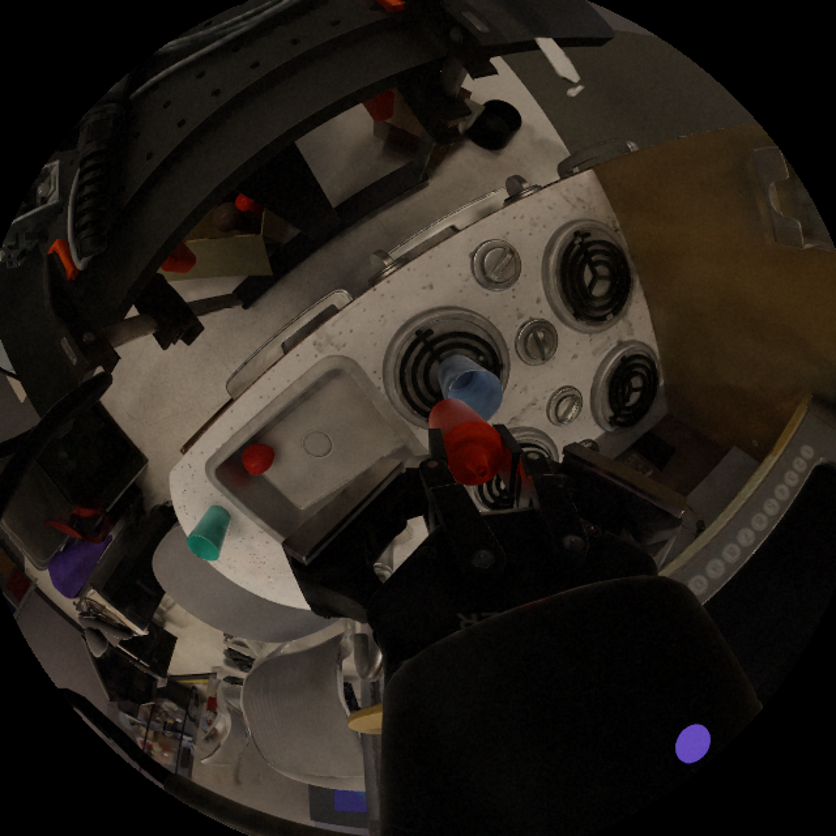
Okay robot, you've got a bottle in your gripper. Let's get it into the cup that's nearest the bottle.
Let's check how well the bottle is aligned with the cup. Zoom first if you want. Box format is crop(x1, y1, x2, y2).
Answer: crop(350, 350, 580, 580)
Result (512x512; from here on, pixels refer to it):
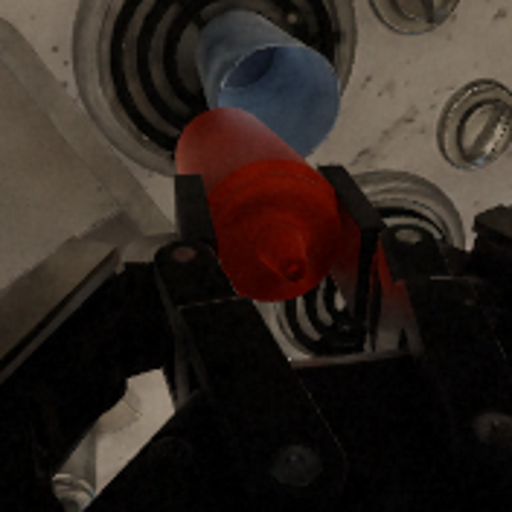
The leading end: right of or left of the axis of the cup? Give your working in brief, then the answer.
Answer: Leading end at (224, 154), cup at (278, 107)
Gap along the axis ≈ 14.2 mm
Pushed straight in, it lands at (215, 137)
Its miss has a component of 62.3 px left
Scale that way ≈ 2.71 px/mm
Offset = 62.3 / 2.71 = 23.0 mm
Answer: Left
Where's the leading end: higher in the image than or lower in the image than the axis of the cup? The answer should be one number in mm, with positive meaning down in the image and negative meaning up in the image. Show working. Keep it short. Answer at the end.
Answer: Leading end at (224, 154), cup at (278, 107)
Gap along the axis ≈ 14.2 mm
Pushed straight in, it lands at (215, 137)
Its miss has a component of 27.2 px down in the image
Scale that way ≈ 2.6 px/mm
Offset = 27.2 / 2.6 = 10.5 mm
Answer: 10.5
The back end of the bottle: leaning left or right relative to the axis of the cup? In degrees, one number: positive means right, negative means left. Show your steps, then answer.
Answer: Leading end at (224, 154)
50 mm back along its center line: (249, 194)
If it were straight, that would be at (266, 232)
The difference has a component of 18.4 px left
At about 3.55 px/mm, that's 18.4 / 3.55 = 5.2 mm
Its back end leans asin(5.2 / 50) = 6° that way, so its leading end points right
Answer: -6
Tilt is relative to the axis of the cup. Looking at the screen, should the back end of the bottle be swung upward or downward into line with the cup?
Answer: downward
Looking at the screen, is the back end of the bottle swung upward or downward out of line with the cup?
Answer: upward
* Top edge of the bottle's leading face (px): (225, 106)
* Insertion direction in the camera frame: [-0.14, -0.42, 0.90]
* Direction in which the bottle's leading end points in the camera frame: [-0.03, -0.21, 0.98]
